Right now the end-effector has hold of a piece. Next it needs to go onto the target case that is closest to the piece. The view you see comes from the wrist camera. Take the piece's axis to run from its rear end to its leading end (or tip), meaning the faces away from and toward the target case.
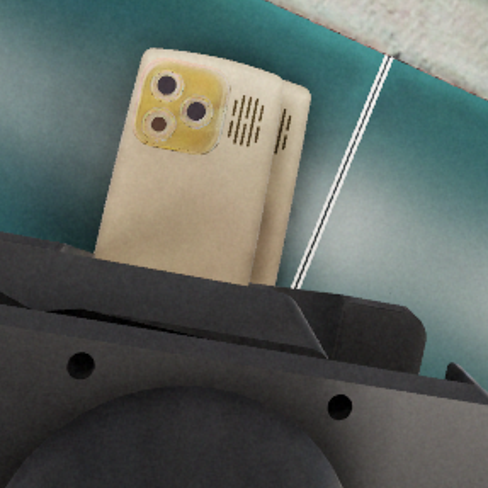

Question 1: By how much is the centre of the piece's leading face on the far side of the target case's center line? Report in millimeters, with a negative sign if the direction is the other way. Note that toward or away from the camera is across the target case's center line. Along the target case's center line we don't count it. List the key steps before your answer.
Leading end at [177, 245], target case at [208, 250]
Gap along the axis ≈ 3.9 mm
Pushed straight on, it lands at [177, 242]
Its miss has a component of 6.1 px closer to the camera
Scale that way ≈ 2.79 px/mm
Offset = 6.1 / 2.79 = 2.2 mm
Final answer: -2.2

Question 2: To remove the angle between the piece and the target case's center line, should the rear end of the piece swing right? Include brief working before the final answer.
Leading end at [177, 245]
10 mm back along its center line: [177, 254]
If it were straight, that would be at [175, 254]
The difference has a component of 2.2 px right
At about 2.99 px/mm, that's 2.2 / 2.99 = 0.7 mm
Its rear end leans asin(0.7 / 10) = 4° that way, so its leading end points left
Final answer: no

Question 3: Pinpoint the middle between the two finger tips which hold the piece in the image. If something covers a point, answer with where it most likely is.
[168, 288]

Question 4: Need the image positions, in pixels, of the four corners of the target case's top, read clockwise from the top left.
[180, 65], [304, 90], [237, 437], [109, 414]

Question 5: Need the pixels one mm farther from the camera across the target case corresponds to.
2.8
